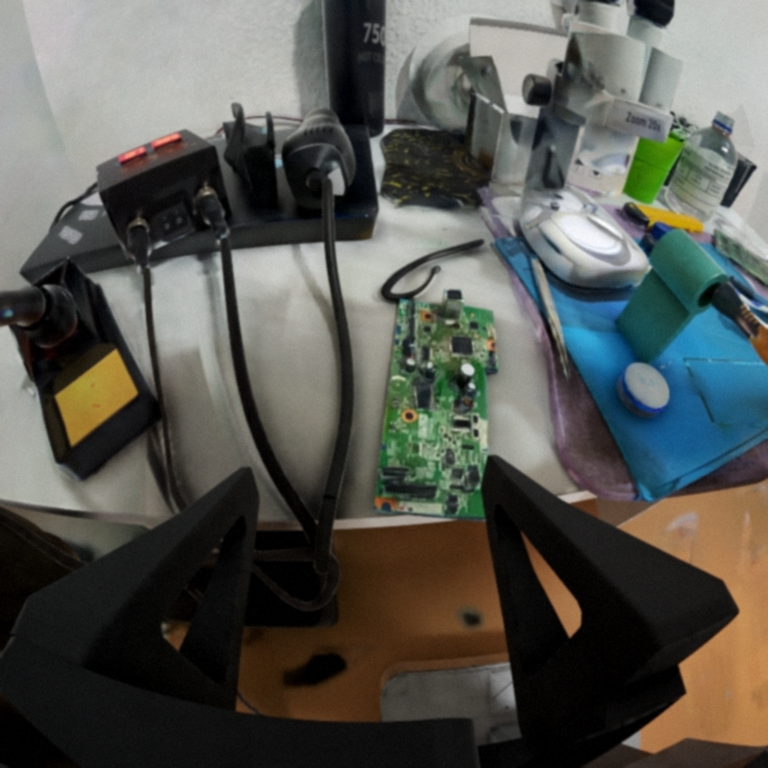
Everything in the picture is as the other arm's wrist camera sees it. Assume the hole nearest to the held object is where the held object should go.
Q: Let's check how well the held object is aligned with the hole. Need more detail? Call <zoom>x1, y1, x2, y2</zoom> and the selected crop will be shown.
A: <zoom>638, 220, 768, 350</zoom>
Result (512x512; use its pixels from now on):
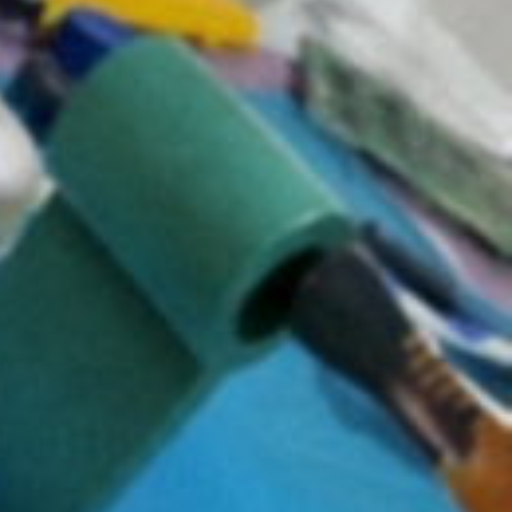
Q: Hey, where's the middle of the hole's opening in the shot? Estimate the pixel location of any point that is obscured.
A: (282, 295)
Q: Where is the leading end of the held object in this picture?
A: (316, 284)
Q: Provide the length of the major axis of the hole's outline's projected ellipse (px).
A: 128 px
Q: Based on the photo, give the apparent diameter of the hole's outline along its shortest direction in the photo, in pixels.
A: 51 px
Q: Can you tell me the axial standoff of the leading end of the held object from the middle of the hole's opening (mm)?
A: 4.6 mm
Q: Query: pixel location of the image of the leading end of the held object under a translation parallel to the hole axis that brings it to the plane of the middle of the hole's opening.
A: (297, 261)
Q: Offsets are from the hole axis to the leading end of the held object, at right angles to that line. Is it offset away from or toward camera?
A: Toward
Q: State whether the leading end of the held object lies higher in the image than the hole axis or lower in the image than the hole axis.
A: higher
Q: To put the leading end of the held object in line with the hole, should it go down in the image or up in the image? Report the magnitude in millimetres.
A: down, 5.5 mm
